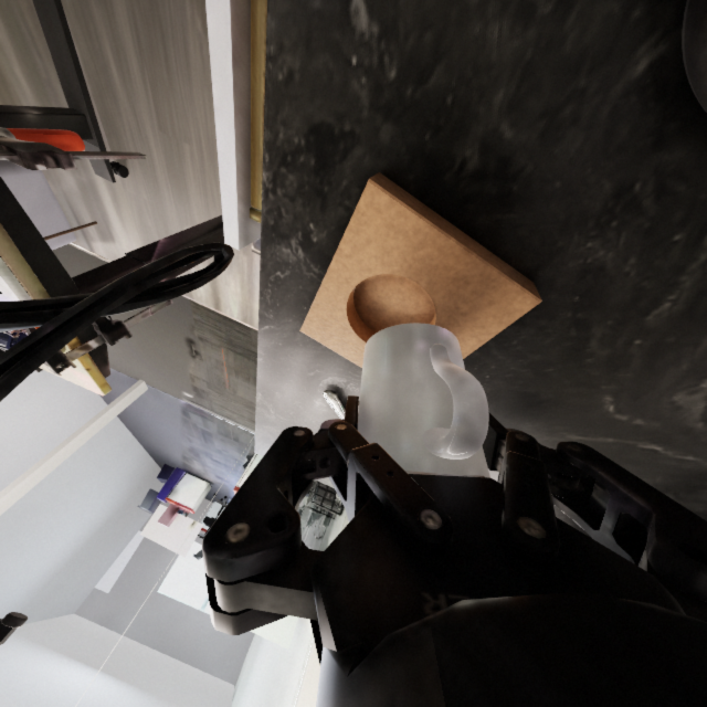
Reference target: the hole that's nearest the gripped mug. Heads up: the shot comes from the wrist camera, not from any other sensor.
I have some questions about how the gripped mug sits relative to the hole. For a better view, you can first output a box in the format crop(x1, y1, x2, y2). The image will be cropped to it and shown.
crop(320, 250, 610, 540)
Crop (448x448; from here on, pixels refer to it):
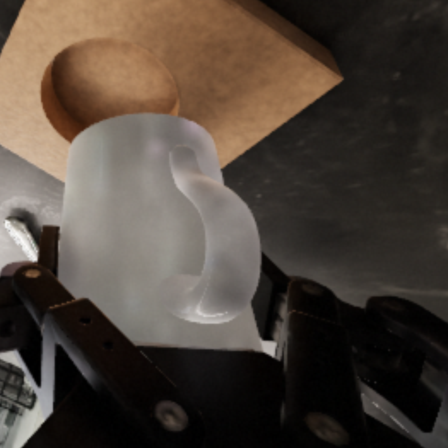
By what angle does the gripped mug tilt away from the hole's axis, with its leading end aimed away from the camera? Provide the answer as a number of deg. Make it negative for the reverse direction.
-18
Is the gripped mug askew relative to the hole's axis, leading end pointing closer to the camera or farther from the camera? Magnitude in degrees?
18° closer
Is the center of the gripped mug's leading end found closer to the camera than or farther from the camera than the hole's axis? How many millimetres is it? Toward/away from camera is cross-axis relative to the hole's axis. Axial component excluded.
2.2 mm farther
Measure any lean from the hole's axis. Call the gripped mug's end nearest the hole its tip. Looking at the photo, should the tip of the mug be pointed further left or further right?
It should be pointed further right.
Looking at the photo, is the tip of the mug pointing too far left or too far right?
It's pointing too far left.
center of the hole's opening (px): (106, 104)
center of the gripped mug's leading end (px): (138, 152)
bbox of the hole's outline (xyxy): [40, 38, 178, 156]
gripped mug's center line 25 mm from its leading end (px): (141, 202)
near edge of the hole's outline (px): (120, 39)
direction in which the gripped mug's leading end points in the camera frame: [0.06, -0.87, 0.48]
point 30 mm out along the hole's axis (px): (93, 139)
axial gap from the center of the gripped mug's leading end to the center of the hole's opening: 27.7 mm
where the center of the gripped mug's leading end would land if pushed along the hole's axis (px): (145, 117)
